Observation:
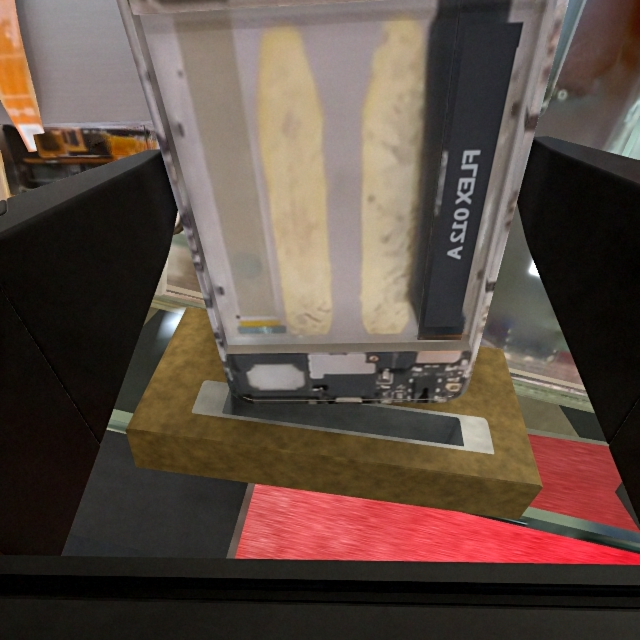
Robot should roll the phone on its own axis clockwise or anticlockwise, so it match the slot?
clockwise
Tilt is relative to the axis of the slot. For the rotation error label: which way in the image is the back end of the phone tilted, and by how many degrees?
Left, 8°
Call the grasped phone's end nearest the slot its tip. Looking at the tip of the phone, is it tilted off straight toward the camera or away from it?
Away
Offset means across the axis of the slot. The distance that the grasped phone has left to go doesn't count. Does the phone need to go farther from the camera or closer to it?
Closer to the camera, by 1.9 mm.
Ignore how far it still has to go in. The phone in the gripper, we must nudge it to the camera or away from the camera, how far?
To the camera, 1.9 mm.
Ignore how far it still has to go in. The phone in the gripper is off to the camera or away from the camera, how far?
Away from the camera, 1.9 mm.
